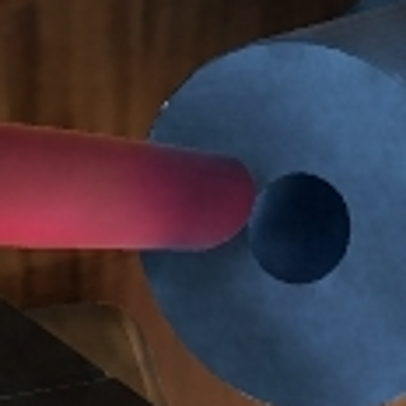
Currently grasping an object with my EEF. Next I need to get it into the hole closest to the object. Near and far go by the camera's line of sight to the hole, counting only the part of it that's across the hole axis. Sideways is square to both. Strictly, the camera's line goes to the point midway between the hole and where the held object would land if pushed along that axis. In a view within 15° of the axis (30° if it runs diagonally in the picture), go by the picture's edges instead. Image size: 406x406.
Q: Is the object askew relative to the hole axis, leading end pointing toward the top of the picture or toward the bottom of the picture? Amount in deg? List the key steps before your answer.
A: Leading end at [225, 198]
30 mm back along its center line: [32, 182]
If it were straight, that would be at [61, 265]
The difference has a component of 88.2 px toward the top of the picture
At about 12.38 px/mm, that's 88.2 / 12.38 = 7.1 mm
Its tail end leans asin(7.1 / 30) = 14° that way, so its leading end points toward the bottom of the picture
=> down, 14 degrees
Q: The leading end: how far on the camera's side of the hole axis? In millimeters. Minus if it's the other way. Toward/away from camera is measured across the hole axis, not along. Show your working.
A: Leading end at [225, 198], hole at [298, 228]
Gap along the axis ≈ 1.7 mm
Pushed straight in, it lands at [234, 195]
Its miss has a component of 45.6 px further from the camera
Scale that way ≈ 9.55 px/mm
Offset = 45.6 / 9.55 = 4.8 mm
=> -4.8
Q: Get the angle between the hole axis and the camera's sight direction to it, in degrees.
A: 27 degrees
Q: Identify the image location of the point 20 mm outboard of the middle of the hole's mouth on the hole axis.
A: [199, 274]
